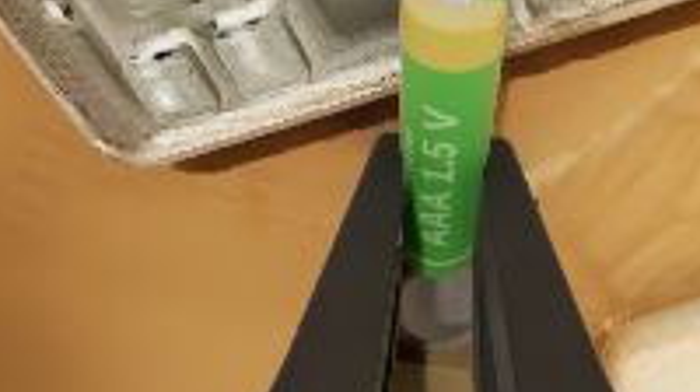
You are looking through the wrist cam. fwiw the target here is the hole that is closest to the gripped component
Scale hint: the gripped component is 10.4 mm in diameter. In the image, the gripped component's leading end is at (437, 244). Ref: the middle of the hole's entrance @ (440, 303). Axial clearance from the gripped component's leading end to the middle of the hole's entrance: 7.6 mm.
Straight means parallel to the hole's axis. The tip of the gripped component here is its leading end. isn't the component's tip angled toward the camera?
no
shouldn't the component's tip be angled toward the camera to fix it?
yes
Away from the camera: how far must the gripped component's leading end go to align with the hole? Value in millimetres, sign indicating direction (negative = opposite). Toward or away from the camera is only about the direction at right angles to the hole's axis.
-3.5
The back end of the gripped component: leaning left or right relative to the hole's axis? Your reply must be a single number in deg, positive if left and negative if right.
-5.0
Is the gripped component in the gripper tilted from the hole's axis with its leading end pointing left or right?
Left
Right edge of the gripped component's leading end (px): (475, 241)
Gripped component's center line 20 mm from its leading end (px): (444, 150)
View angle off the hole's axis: 37.7 degrees
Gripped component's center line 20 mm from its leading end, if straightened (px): (427, 128)
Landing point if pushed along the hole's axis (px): (441, 281)
